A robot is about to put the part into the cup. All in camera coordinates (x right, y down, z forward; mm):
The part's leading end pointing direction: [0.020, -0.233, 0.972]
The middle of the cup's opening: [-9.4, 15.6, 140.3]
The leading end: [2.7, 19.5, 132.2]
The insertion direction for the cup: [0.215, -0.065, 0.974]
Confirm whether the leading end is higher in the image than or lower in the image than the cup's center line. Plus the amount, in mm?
3.4 mm lower
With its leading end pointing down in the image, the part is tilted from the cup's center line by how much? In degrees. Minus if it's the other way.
-10
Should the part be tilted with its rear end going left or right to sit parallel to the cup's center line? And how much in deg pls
11° left
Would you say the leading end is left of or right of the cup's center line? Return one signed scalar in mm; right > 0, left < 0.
13.6
